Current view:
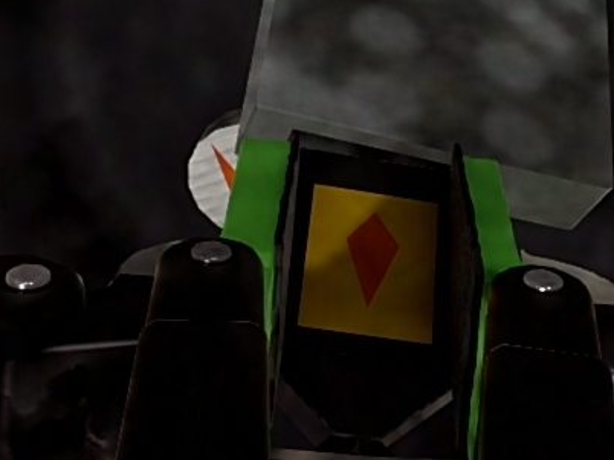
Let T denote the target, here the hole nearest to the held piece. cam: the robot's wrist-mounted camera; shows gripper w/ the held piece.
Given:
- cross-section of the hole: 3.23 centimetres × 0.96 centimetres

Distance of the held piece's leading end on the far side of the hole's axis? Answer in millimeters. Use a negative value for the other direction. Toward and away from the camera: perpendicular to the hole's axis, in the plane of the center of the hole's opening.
-14.3
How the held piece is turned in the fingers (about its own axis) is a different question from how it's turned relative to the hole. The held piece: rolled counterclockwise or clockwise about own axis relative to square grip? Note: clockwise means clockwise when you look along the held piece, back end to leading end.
Clockwise
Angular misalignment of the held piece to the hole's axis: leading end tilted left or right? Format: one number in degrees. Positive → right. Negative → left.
-1
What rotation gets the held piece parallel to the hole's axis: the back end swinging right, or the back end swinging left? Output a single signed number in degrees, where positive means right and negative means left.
-1
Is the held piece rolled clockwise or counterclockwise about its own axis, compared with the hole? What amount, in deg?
Counterclockwise, 5°
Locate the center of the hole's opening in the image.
(377, 163)
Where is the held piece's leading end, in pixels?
(374, 171)
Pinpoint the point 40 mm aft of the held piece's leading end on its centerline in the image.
(352, 433)
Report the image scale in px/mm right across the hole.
5.9
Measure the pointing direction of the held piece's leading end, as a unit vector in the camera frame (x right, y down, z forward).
[0.04, -0.76, 0.65]
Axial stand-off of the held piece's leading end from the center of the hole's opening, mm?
9.6 mm
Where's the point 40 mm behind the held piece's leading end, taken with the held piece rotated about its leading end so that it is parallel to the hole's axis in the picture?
(346, 434)
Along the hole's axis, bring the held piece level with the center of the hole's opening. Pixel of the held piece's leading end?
(380, 118)
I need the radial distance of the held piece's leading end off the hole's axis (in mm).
14.3 mm
